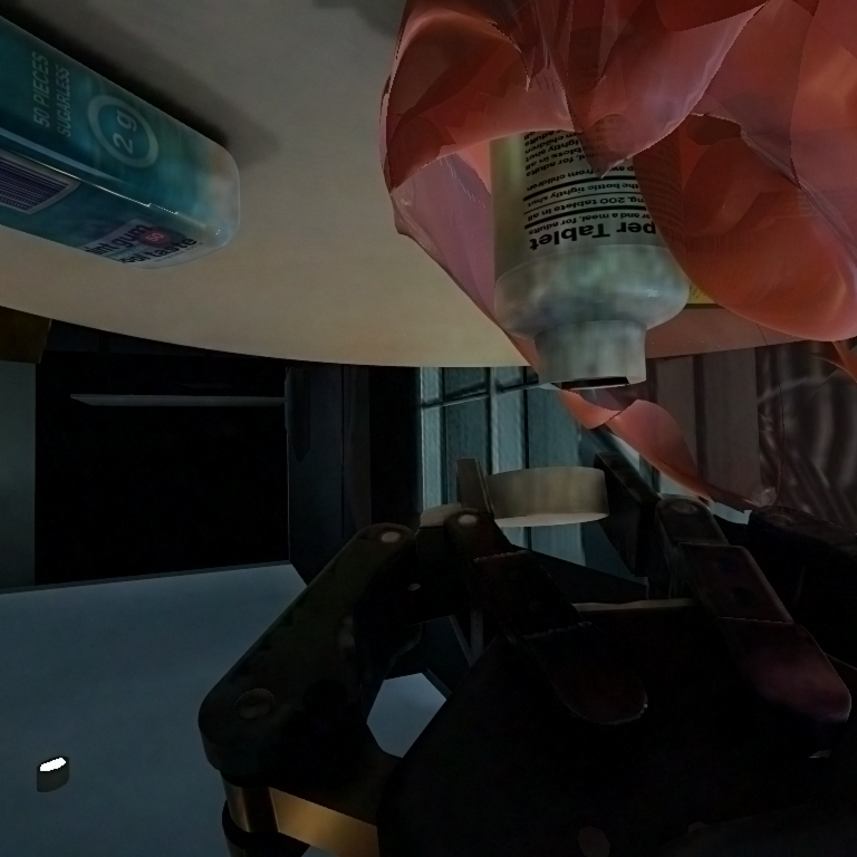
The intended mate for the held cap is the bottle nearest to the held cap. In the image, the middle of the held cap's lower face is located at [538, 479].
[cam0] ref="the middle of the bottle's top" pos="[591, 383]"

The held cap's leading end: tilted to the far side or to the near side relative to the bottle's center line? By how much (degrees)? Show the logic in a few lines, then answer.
If it were straight, the held cap would be seen about 93° from end-on
It's seen about 81° from end-on
Its tail end leans 93 - 81 = 12° to the near side, so its leading end points to the far side
Answer: 12 degrees to the far side

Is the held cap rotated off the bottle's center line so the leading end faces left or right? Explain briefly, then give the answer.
Leading end at [538, 479]
10 mm back along its center line: [541, 511]
If it were straight, that would be at [539, 511]
The difference has a component of 2.2 px right
At about 3.32 px/mm, that's 2.2 / 3.32 = 0.7 mm
Its tail end leans asin(0.7 / 10) = 4° that way, so its leading end points left
Answer: Left
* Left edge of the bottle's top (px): [538, 387]
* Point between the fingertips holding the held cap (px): [534, 482]
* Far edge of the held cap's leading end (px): [542, 487]
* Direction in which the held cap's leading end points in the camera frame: [-0.05, -0.96, 0.27]
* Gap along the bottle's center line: 28.5 mm
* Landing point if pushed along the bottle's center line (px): [534, 387]
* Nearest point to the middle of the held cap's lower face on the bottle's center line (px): [595, 478]
